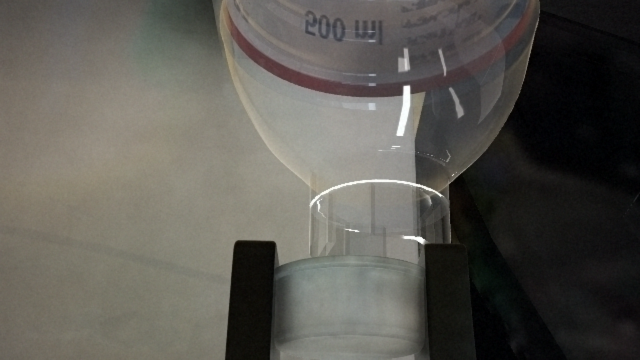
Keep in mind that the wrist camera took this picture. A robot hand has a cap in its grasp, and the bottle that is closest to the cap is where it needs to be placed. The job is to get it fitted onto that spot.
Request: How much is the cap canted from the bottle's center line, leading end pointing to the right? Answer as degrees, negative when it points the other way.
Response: -1

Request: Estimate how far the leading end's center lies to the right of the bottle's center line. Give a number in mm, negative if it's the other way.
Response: -5.4

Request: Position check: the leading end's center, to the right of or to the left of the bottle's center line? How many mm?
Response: Left, 5.4 mm

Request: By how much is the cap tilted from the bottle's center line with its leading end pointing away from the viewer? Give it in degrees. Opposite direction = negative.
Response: -1

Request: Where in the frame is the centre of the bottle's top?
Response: (379, 254)

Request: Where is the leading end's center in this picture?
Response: (349, 278)

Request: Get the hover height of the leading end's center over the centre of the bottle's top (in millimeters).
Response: 4.1 mm

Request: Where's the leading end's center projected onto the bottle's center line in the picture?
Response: (379, 276)

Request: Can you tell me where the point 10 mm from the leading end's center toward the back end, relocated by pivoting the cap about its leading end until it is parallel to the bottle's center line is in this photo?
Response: (349, 335)

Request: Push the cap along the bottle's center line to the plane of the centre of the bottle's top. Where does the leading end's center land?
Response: (349, 257)
